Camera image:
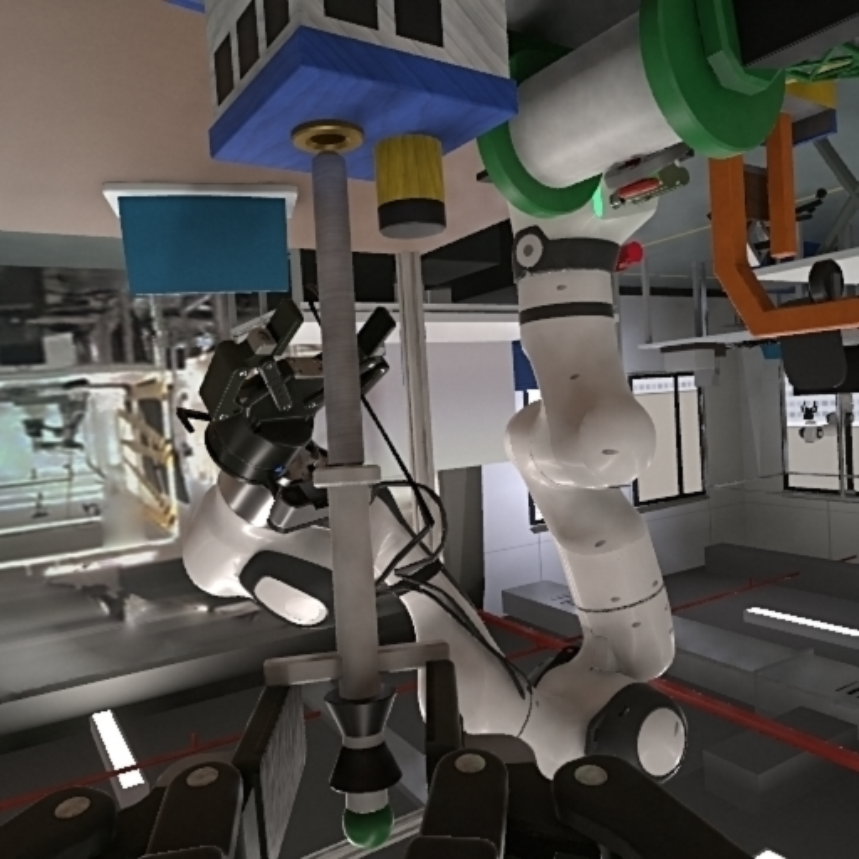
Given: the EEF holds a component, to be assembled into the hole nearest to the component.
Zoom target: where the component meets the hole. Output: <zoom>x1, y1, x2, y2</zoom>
<zoom>240, 90, 410, 260</zoom>
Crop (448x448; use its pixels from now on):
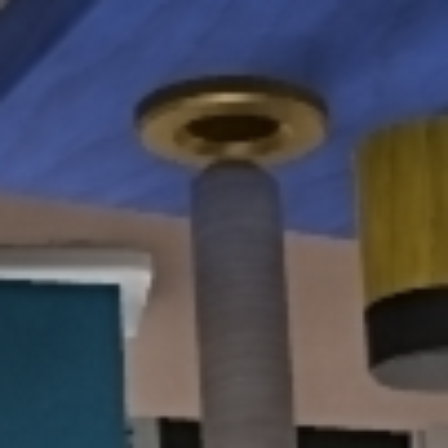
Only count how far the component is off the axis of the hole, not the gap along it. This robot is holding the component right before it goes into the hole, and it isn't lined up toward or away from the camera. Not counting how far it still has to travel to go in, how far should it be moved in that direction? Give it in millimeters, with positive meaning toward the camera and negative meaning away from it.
-2.4 mm
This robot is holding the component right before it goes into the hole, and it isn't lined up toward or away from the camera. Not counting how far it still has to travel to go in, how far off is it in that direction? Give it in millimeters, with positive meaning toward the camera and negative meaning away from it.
+2.4 mm
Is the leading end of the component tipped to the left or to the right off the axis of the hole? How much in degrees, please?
0.5 deg right
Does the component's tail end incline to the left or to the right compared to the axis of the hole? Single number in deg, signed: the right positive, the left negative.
-0.5
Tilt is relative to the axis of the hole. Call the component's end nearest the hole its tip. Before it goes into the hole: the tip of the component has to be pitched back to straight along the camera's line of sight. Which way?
Toward the lens
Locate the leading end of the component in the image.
[233, 168]
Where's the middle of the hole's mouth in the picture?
[233, 136]
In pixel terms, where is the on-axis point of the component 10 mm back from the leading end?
[239, 280]
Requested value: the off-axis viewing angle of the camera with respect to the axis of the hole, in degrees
70.1
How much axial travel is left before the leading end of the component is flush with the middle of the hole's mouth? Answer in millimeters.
3.7 mm
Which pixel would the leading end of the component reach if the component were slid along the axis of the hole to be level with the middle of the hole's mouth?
[230, 126]
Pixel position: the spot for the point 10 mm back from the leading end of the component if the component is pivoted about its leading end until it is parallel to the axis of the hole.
[241, 284]
